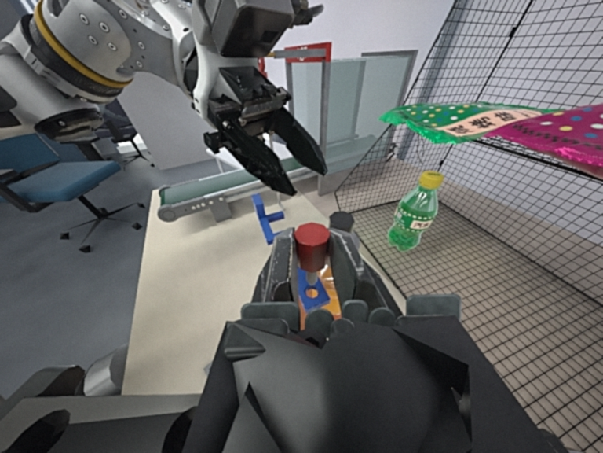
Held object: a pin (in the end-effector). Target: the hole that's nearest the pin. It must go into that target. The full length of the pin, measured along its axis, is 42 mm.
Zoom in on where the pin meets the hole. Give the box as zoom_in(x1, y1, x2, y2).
zoom_in(250, 220, 350, 320)
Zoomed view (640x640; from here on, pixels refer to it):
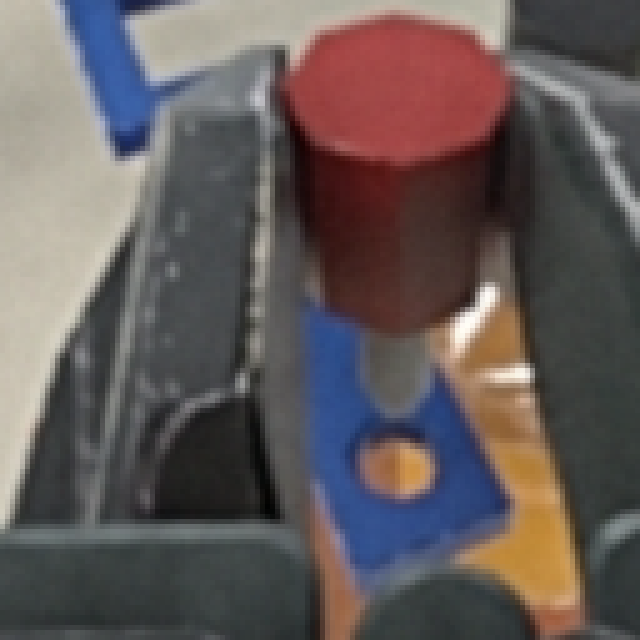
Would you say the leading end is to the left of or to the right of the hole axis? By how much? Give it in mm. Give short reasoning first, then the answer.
Leading end at [396, 400], hole at [397, 453]
Gap along the axis ≈ 11.1 mm
Pushed straight in, it lands at [395, 455]
Its miss has a component of 1.8 px to the left
Scale that way ≈ 9.35 px/mm
Offset = 1.8 / 9.35 = 0.2 mm
Answer: 0.2 mm left
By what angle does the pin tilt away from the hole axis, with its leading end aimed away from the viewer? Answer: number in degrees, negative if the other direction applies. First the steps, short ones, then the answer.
If it were straight, the pin would be seen about 30° from end-on
It's seen about 34° from end-on
Its tail end leans 34 - 30 = 4° away from the viewer, so its leading end points toward the viewer
Answer: -4
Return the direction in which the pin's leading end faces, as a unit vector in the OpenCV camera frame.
[0.03, 0.78, 0.62]
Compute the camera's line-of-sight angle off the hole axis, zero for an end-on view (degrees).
27
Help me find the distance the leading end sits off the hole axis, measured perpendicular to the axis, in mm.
0.2
